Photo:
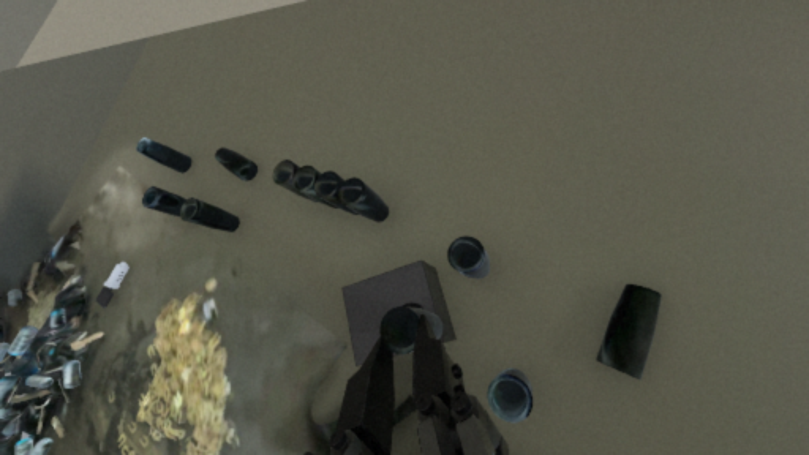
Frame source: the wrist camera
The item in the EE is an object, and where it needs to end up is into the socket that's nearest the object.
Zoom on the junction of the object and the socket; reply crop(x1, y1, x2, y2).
crop(330, 240, 490, 400)
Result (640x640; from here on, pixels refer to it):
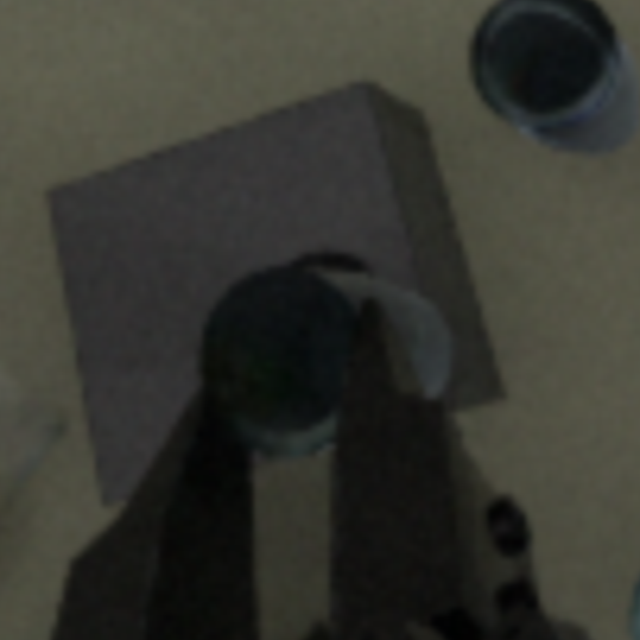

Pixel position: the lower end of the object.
(397, 349)

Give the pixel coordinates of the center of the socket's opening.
(326, 325)

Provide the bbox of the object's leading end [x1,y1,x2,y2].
[343, 290, 453, 410]

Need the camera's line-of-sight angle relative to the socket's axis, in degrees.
20°

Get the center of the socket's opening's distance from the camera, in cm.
23.2 cm

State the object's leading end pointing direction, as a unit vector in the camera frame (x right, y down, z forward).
[0.35, 0.25, 0.90]

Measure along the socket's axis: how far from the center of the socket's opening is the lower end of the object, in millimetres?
Hard to tell at this size: about 0 to 23 mm. A closer look would help.

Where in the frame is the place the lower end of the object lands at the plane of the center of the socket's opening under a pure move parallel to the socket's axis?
(401, 349)

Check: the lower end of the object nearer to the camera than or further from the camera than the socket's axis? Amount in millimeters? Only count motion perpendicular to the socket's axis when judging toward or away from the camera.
nearer, 13 mm

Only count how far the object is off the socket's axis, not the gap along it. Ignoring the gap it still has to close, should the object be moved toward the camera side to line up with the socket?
No

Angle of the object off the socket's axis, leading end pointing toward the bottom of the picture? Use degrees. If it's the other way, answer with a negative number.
-1
